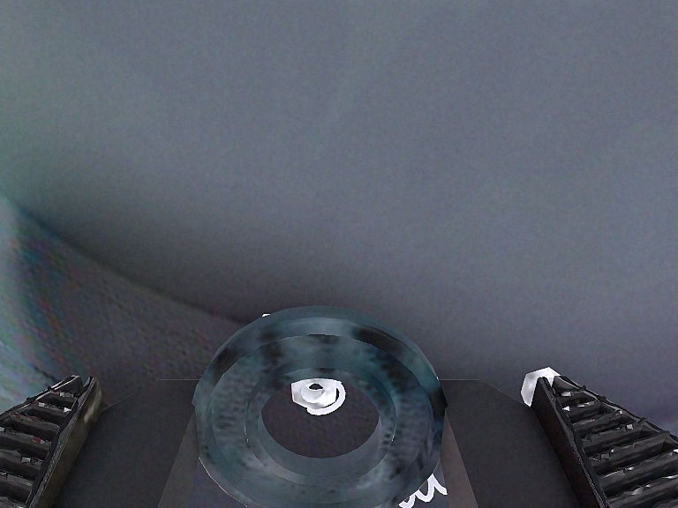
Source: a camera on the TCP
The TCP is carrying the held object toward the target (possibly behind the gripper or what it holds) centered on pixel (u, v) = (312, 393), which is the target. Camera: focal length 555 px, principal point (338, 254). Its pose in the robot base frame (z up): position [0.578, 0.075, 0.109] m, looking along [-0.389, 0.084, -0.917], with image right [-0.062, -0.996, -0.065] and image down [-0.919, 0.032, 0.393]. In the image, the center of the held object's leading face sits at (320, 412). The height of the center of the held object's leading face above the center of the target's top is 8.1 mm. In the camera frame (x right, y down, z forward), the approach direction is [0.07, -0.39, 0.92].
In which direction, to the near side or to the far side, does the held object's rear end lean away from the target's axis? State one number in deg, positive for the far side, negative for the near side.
-1
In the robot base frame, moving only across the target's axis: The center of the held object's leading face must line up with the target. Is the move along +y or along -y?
+y
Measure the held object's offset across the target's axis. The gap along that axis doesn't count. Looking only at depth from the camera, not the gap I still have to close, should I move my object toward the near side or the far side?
Toward the far side.
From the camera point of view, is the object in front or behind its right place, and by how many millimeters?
In front, 2 mm
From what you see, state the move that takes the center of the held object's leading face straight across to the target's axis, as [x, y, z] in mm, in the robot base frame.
[-1.6, 2.7, 0.0]
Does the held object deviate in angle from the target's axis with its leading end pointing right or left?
Left
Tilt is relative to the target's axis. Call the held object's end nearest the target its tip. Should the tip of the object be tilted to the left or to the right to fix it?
The tip should be tilted to the right.
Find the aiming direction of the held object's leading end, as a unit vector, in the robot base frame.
[0.00, 0.07, -1.00]
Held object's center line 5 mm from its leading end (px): (319, 429)
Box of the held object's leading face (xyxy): [198, 305, 441, 502]
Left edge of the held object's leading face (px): (197, 397)
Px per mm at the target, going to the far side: 3.9
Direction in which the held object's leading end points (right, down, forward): [0.00, -0.39, 0.92]
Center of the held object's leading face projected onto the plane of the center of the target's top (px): (324, 386)
